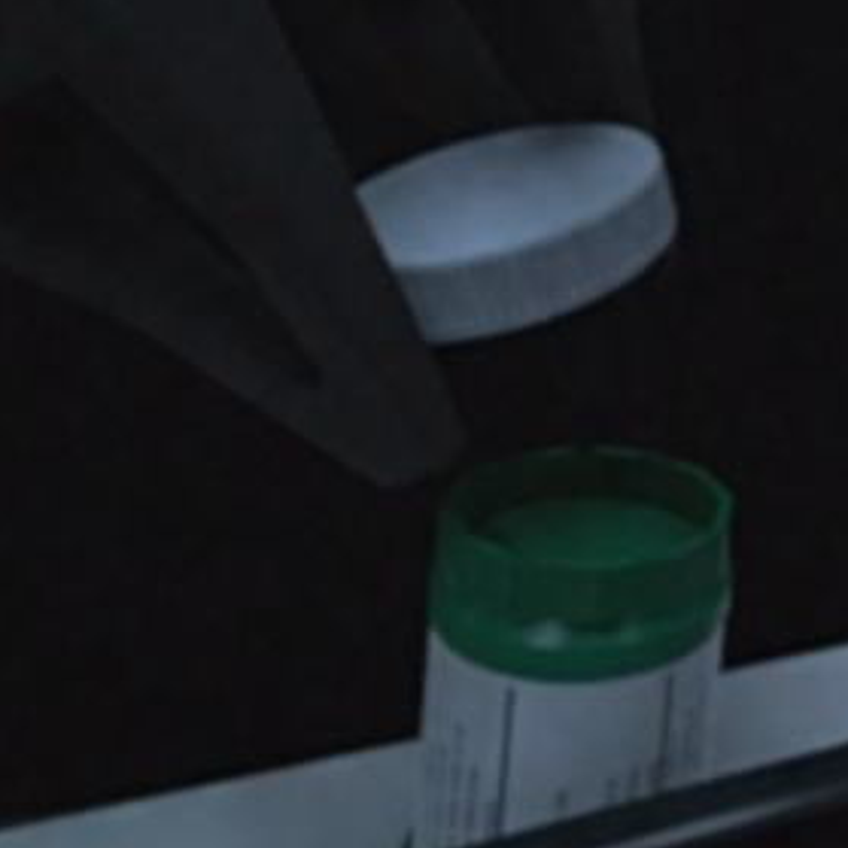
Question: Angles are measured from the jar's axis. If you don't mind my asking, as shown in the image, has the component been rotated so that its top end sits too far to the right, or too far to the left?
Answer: Its top end sits 17° too far to the left.

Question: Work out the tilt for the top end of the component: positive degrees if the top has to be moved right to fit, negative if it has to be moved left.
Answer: +17°

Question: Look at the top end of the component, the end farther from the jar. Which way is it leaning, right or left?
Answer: Left

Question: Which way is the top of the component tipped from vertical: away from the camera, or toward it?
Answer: toward

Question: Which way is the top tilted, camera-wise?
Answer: Toward the camera.

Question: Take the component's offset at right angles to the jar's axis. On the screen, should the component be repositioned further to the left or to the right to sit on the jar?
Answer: It should be repositioned further to the right.

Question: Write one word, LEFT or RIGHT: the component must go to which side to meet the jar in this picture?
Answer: RIGHT

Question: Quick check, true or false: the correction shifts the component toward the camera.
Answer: True
